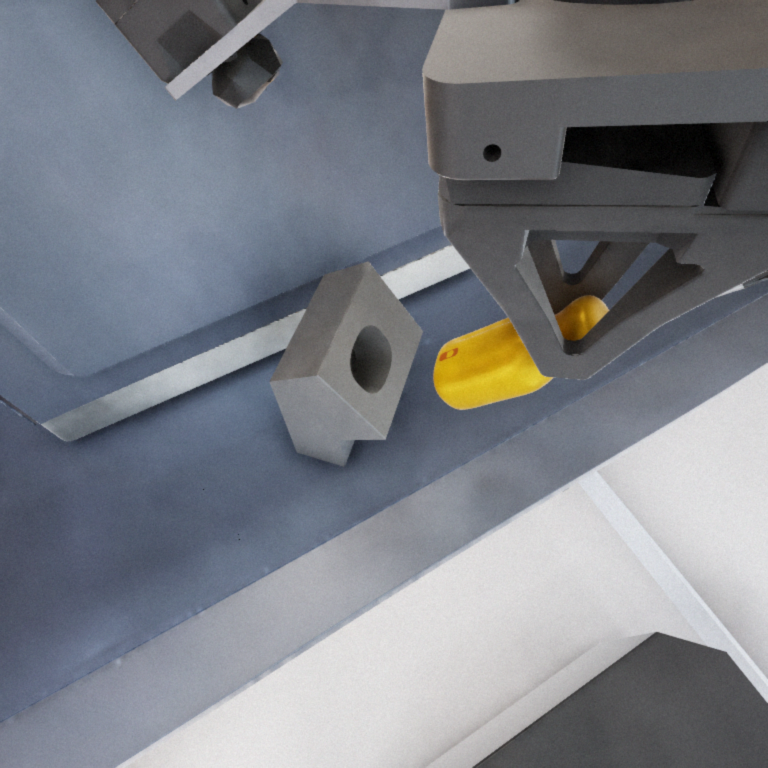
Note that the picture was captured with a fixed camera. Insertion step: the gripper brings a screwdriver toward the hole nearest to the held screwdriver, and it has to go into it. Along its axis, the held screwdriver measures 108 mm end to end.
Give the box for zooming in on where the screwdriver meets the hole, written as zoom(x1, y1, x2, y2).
zoom(270, 210, 690, 630)
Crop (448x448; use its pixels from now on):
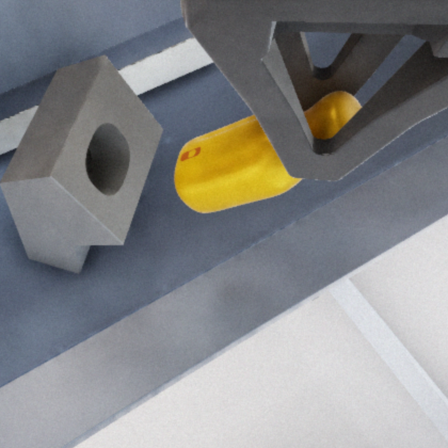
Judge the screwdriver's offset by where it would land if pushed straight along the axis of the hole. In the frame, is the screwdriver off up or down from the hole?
down
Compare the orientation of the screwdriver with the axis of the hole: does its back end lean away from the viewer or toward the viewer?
Toward
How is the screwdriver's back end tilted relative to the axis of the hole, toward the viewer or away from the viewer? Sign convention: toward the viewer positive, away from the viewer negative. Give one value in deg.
7
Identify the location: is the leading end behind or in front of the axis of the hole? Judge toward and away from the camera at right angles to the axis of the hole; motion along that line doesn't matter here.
Behind
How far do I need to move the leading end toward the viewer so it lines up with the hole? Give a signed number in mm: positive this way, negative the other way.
8.4
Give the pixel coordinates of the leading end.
(192, 178)
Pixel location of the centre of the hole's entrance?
(108, 159)
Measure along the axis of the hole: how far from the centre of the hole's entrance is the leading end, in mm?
31.3 mm
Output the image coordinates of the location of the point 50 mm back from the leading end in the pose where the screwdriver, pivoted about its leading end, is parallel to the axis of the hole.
(331, 164)
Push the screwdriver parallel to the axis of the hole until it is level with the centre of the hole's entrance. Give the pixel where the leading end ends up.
(125, 185)
